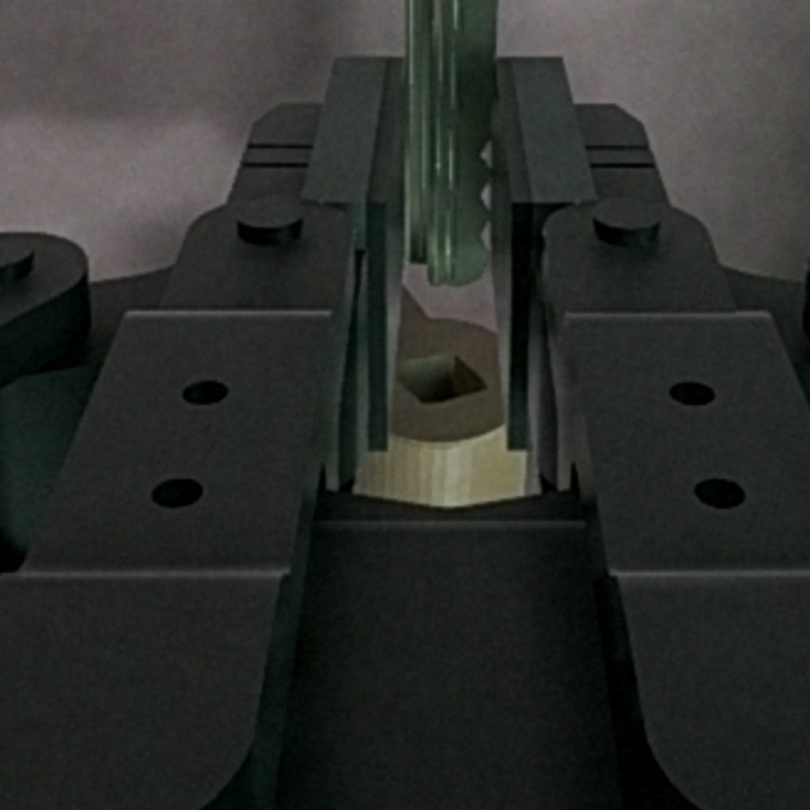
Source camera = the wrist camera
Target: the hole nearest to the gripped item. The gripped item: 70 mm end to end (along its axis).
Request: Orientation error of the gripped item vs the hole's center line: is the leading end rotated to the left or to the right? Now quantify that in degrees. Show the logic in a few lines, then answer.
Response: Leading end at [443, 272]
30 mm back along its center line: [448, 24]
If it were straight, that would be at [453, 22]
The difference has a component of 4.5 px to the left
At about 10.37 px/mm, that's 4.5 / 10.37 = 0.4 mm
Its tail end leans asin(0.4 / 30) = 1° that way, so its leading end points to the right
Answer: 1° right
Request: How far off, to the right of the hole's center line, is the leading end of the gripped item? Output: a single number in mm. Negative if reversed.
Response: 0.1
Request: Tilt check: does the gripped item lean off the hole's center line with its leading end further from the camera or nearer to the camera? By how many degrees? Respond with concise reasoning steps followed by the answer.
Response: Leading end at [443, 272]
30 mm back along its center line: [448, 24]
If it were straight, that would be at [453, 22]
The difference has a component of 1.9 px nearer to the camera
At about 4.98 px/mm, that's 1.9 / 4.98 = 0.4 mm
Its tail end leans asin(0.4 / 30) = 1° that way, so its leading end points further from the camera
Answer: 1° further
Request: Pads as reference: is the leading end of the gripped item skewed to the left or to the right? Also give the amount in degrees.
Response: 1° left
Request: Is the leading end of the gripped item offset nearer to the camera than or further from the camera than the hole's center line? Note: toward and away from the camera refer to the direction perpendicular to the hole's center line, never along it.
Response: further
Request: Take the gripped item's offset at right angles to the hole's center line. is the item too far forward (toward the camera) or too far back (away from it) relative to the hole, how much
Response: too far back, 8.4 mm
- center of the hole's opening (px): [437, 377]
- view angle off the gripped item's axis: 52°
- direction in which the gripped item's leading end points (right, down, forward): [-0.03, 0.88, 0.47]
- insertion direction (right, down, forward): [-0.04, 0.89, 0.46]
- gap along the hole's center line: 6.9 mm
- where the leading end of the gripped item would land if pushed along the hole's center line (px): [441, 324]
